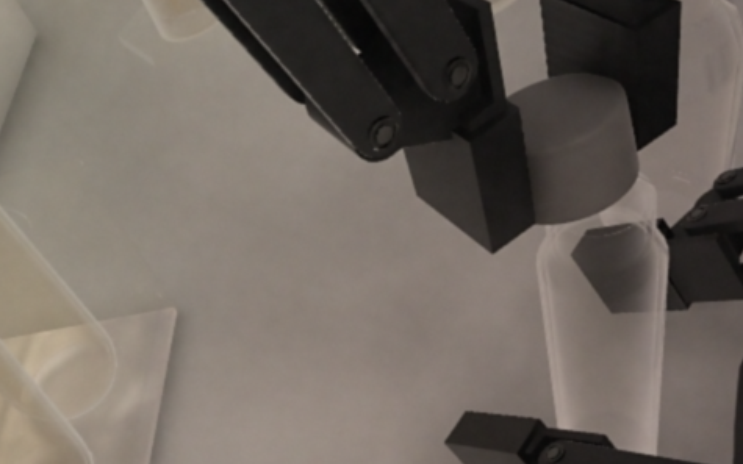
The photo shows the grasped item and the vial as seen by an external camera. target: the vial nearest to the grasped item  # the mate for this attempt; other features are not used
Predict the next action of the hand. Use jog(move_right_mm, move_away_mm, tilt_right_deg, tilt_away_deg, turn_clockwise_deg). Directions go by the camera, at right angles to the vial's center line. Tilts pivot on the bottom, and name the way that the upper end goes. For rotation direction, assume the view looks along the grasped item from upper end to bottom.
jog(4.1, 0.4, 8, -10, 0)
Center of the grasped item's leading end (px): (568, 183)
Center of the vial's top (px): (598, 193)
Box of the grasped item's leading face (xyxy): [501, 143, 640, 227]
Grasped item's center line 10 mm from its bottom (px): (553, 123)
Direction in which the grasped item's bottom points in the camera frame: [0.35, 0.71, 0.61]
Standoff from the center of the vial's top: 3 mm
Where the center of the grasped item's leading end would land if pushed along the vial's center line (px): (569, 198)
